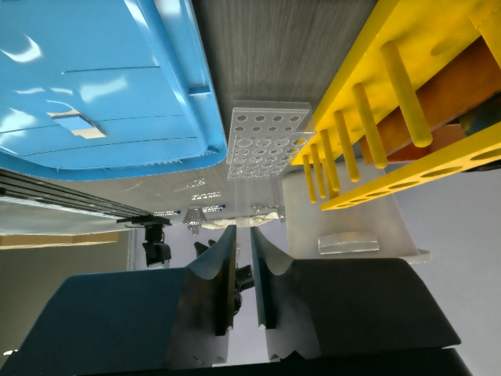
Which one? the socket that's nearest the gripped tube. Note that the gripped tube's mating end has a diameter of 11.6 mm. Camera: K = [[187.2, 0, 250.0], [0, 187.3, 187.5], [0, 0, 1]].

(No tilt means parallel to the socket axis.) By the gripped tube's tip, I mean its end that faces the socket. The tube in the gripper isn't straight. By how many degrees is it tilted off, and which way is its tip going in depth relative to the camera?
10°, tip away from the camera

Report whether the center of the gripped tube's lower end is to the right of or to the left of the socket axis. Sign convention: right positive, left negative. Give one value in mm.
-6.2

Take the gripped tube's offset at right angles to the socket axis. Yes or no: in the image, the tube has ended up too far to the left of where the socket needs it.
Yes
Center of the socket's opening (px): (244, 143)
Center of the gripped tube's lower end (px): (240, 169)
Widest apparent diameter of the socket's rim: 14 px
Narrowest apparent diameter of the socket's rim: 7 px
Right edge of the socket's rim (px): (251, 142)
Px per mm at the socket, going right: 1.1
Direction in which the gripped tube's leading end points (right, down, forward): [-0.05, -0.90, 0.43]
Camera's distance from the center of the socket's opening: 18.3 cm
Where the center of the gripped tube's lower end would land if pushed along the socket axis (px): (238, 144)
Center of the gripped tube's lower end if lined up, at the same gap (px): (247, 169)
